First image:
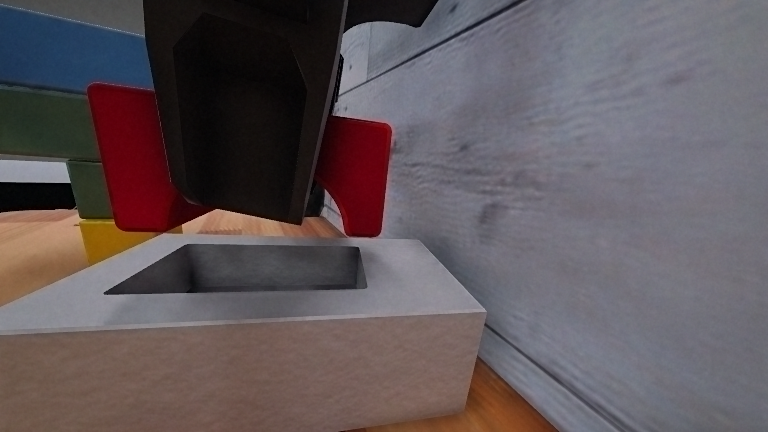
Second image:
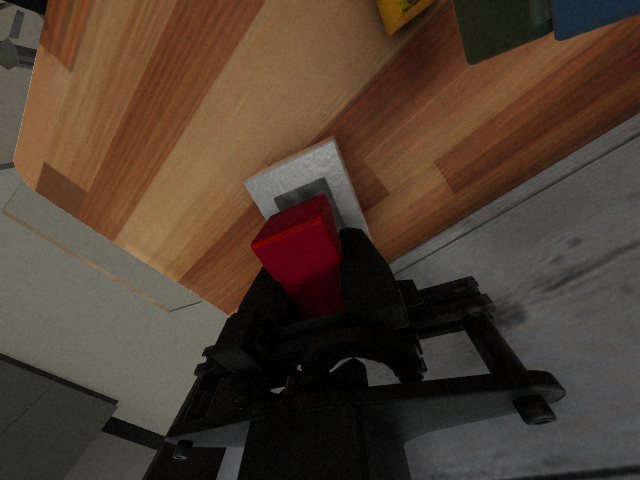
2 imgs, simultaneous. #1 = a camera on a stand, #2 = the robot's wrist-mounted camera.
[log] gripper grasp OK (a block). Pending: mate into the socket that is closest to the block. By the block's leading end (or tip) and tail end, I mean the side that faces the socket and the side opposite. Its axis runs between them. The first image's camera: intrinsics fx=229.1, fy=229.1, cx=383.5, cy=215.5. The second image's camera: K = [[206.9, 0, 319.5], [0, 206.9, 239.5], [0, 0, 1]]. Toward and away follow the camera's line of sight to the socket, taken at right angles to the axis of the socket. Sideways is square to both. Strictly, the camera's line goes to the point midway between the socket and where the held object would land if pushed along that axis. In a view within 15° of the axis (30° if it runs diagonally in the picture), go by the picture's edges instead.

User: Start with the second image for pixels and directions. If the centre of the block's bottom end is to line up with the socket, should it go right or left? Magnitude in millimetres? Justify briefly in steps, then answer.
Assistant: Leading end at (322, 251), socket at (320, 234)
Gap along the axis ≈ 14.1 mm
Pushed straight in, it lands at (323, 238)
Its miss has a component of 3.5 px right
Scale that way ≈ 1.68 px/mm
Offset = 3.5 / 1.68 = 2.1 mm
=> Left, 2.1 mm
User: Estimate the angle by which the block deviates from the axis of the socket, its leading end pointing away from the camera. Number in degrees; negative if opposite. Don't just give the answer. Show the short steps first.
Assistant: Leading end at (322, 251)
20 mm back along its center line: (319, 275)
If it were straight, that would be at (319, 275)
The difference has a component of 0.0 px closer to the camera
At about 1.7 px/mm, that's 0.0 / 1.7 = 0.0 mm
Its tail end leans asin(0.0 / 20) = 0° that way
=> 0
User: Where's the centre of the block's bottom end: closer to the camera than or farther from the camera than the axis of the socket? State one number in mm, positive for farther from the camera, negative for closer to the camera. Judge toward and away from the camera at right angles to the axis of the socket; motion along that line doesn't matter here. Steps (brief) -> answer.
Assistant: The second image: leading end at (322, 251), socket at (320, 234)
The first image: leading end at (277, 220), socket at (267, 263)
Let g be the gap along the axis, d the offset away from the second image's camera, and s the offset to the right in the second image
s ≈ 2.1 mm
In the second image it looks 8.9 mm out along the axis: 0.48 g + 0.88 d - 0.02 s = 8.9
In the first image it looks 12.6 mm out along the axis: 0.9 g - 0.31 d + 0.3 s = 12.6
Solving: g = 14.1 mm, d = 2.4 mm
=> 2.4
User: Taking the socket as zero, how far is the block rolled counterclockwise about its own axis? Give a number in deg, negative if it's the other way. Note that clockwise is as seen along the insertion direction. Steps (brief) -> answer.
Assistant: Across its leading end, its midline runs from (297, 259) to (347, 241)
Matched to the socket, that would run from (297, 259) to (348, 242)
So it's rolled about 1° counterclockwise
=> 1
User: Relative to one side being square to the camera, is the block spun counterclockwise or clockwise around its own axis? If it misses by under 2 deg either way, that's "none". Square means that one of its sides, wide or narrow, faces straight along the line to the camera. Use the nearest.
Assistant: Counterclockwise
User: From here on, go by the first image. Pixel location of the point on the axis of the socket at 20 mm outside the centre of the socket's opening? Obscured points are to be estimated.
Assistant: (265, 201)
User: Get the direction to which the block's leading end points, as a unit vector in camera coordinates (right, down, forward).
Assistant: [-0.10, 0.97, 0.23]
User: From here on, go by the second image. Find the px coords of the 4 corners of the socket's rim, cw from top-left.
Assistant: (272, 198), (324, 176), (361, 265), (317, 278)
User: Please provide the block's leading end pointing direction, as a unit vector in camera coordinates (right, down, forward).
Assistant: [0.06, -0.50, 0.86]
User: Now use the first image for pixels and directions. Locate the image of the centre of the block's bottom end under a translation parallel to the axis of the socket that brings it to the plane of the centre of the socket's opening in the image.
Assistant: (278, 262)
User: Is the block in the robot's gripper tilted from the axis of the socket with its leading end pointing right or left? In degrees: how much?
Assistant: 0 deg
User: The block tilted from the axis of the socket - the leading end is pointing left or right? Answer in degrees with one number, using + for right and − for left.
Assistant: 0
